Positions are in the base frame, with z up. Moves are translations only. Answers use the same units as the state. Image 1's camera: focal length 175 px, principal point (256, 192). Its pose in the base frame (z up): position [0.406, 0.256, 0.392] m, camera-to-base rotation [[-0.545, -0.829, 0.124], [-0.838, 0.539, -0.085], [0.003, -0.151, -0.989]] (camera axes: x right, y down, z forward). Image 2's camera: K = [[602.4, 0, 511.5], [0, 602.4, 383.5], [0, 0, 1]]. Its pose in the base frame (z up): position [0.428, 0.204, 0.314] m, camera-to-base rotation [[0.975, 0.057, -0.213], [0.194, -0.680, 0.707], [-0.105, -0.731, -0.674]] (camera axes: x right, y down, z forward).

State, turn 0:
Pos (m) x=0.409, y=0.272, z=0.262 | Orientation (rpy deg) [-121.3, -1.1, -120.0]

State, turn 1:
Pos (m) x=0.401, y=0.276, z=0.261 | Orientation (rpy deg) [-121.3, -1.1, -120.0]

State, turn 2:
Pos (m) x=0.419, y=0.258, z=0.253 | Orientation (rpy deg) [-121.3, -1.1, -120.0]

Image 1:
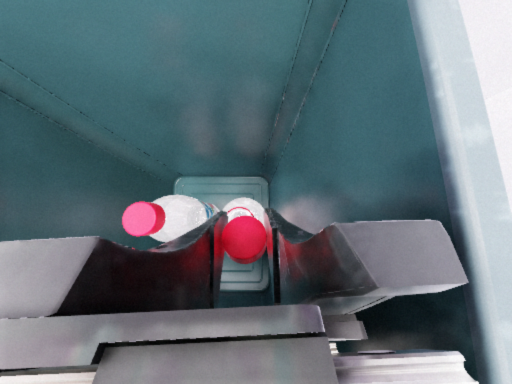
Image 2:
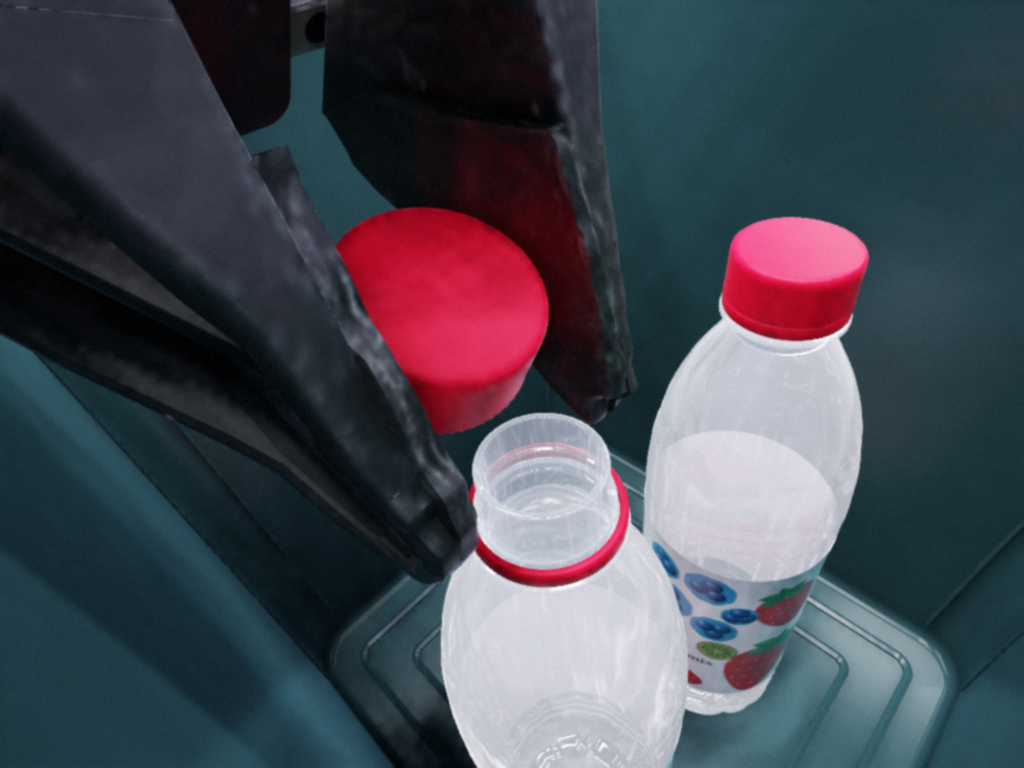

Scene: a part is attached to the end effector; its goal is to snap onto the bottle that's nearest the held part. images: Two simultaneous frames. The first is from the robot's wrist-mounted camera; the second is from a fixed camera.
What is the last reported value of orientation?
[-121.3, -1.1, -120.0]

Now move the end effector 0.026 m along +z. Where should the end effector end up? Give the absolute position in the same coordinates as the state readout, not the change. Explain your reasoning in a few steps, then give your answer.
Now at x=0.419, y=0.258, z=0.253
Move by x=0.000, y=0.000, z=0.026
x: 0.419 + 0.000 = 0.419
y: 0.258 + 0.000 = 0.258
z: 0.253 + 0.026 = 0.279
Answer: x=0.419, y=0.258, z=0.279
